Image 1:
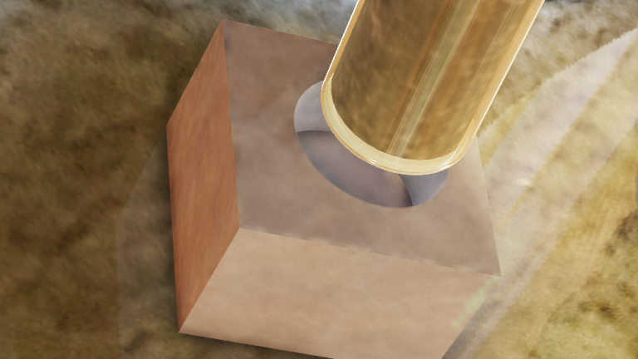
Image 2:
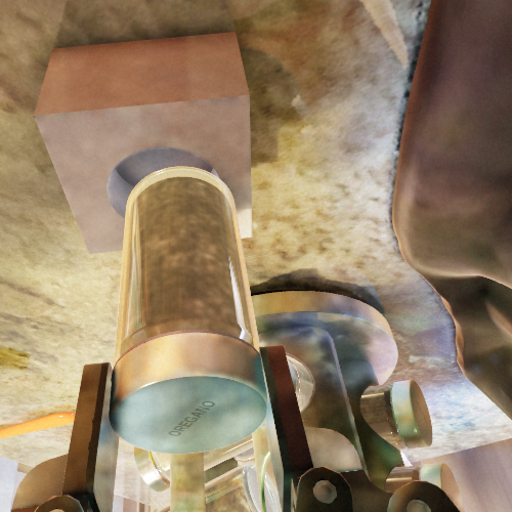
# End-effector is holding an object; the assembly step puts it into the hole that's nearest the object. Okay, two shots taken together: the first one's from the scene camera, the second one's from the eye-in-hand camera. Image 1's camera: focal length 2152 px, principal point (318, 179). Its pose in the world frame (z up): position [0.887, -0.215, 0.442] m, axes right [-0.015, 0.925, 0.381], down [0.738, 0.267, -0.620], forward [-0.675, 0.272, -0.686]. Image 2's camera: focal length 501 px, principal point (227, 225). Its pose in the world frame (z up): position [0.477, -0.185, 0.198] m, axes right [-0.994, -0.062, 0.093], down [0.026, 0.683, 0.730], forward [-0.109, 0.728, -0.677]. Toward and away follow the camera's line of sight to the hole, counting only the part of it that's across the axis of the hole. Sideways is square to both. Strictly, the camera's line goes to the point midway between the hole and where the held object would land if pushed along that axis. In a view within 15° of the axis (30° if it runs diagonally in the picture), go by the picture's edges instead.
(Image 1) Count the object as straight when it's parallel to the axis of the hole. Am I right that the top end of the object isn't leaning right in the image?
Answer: Yes
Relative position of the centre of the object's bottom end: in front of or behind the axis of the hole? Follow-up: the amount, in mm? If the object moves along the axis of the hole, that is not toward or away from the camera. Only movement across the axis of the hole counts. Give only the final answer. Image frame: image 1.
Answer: behind, 7.8 mm
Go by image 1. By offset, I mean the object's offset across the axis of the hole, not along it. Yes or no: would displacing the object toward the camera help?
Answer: Yes
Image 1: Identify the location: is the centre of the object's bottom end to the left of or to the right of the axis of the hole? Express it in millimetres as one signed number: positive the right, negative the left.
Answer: 1.9
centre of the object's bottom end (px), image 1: (393, 119)
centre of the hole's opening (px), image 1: (371, 141)
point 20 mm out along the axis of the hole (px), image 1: (401, 94)
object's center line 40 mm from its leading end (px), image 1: (441, 18)
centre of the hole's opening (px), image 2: (164, 192)
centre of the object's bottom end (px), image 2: (181, 207)
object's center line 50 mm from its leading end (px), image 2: (185, 301)
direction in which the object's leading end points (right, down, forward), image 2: [-0.10, -0.66, 0.75]
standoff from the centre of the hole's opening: 4.2 mm
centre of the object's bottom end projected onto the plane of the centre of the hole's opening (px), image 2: (180, 200)
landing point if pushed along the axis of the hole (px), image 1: (387, 128)
